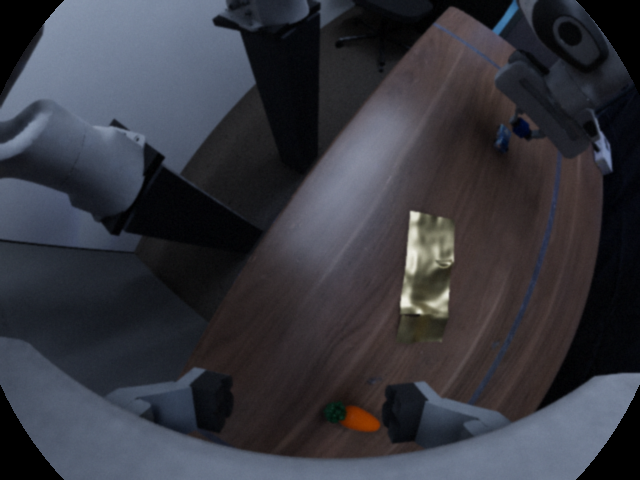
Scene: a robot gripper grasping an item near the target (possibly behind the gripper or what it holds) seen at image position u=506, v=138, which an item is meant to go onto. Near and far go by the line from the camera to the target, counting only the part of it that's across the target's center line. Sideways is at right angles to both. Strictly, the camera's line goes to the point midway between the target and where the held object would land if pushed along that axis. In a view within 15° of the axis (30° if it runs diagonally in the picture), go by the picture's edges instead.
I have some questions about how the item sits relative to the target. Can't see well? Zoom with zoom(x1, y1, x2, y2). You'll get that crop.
zoom(470, 80, 570, 180)
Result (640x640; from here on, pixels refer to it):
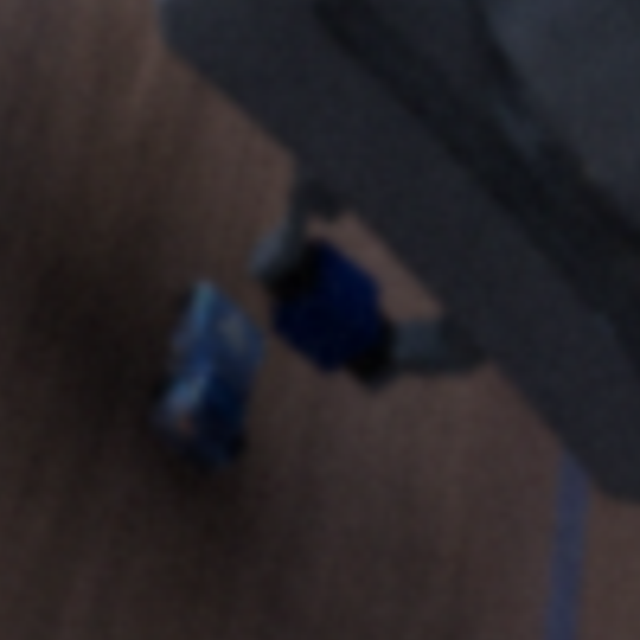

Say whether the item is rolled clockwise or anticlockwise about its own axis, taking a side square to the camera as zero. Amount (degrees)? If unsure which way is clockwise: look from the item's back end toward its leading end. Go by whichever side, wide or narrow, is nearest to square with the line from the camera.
Can't tell exactly from this view: somewhere between 15° anticlockwise and 50° anticlockwise. I'd look again from closer, or from another side.

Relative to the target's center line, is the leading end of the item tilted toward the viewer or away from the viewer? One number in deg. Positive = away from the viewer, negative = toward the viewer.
+1

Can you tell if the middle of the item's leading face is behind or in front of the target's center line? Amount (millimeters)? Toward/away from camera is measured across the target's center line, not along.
Unclear from this view: probably between 4.0 mm in front and 12.0 mm behind. I'd look again from closer, or from another side.

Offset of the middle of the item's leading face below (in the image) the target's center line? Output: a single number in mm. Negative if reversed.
-0.6

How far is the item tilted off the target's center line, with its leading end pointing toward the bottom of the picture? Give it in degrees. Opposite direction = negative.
0

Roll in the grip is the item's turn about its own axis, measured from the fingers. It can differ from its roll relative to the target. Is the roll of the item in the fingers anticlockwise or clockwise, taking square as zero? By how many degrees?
Unclear from this view: somewhere between 9° clockwise and 26° anticlockwise. A closer look or another angle would help.

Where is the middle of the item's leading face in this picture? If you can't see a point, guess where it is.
(300, 324)

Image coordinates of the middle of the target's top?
(231, 375)

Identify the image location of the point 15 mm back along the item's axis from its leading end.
(331, 303)

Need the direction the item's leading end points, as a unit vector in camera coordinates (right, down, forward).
[0.00, 0.08, 1.00]

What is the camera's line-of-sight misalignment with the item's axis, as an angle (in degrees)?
56°

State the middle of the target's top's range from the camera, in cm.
54.0 cm

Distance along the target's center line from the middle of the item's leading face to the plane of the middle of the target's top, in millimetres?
Can't tell exactly at this size: probably 9 to 64 mm. A closer look would help.

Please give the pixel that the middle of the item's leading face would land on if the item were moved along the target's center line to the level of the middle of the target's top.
(238, 368)

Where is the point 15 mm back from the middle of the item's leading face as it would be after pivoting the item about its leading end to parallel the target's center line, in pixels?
(331, 302)
